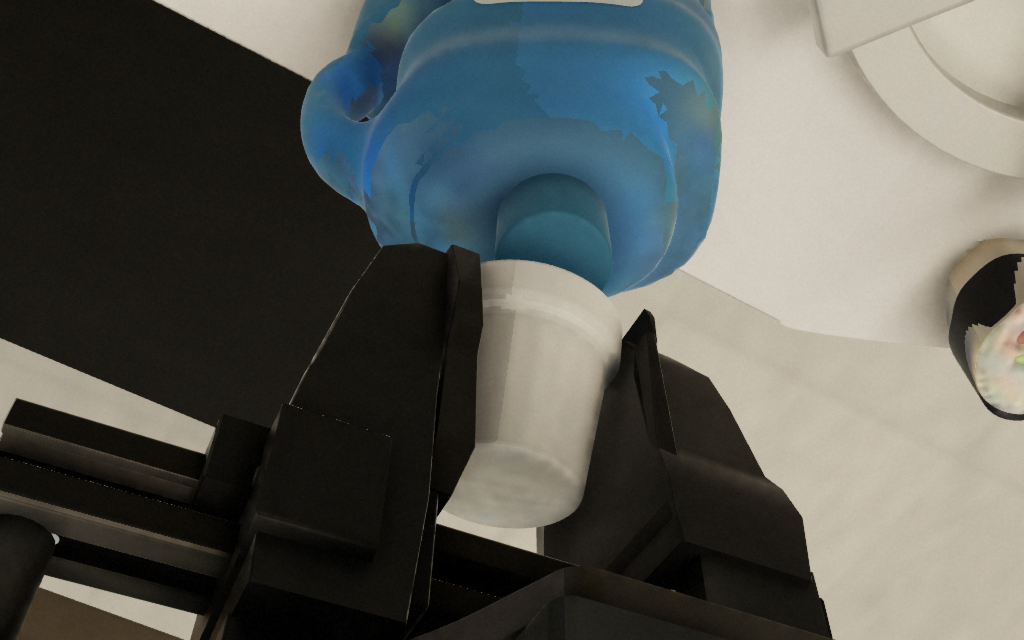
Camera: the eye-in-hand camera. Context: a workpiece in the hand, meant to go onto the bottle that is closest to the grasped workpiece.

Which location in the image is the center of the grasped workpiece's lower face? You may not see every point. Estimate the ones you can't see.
(523, 323)
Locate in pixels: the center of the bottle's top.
(553, 265)
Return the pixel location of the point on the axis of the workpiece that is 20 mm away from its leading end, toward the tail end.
(503, 460)
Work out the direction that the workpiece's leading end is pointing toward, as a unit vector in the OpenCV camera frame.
[0.12, -0.78, 0.62]
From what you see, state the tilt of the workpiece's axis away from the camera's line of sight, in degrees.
52 degrees
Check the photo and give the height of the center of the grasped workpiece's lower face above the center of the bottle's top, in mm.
7.7 mm
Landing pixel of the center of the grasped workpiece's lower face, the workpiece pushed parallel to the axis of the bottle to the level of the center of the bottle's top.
(523, 293)
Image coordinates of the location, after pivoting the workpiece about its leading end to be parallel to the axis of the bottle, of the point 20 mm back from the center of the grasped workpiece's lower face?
(523, 418)
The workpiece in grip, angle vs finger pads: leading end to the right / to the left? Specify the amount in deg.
right, 1 degree
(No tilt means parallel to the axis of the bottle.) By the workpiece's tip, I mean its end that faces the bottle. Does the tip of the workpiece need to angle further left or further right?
Further left
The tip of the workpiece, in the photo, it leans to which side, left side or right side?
right
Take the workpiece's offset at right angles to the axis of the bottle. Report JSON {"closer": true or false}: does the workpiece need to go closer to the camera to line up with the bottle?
{"closer": true}
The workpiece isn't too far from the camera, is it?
Yes, it is.
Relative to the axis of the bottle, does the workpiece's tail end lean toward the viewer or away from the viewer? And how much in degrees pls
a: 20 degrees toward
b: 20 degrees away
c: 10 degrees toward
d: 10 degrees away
b
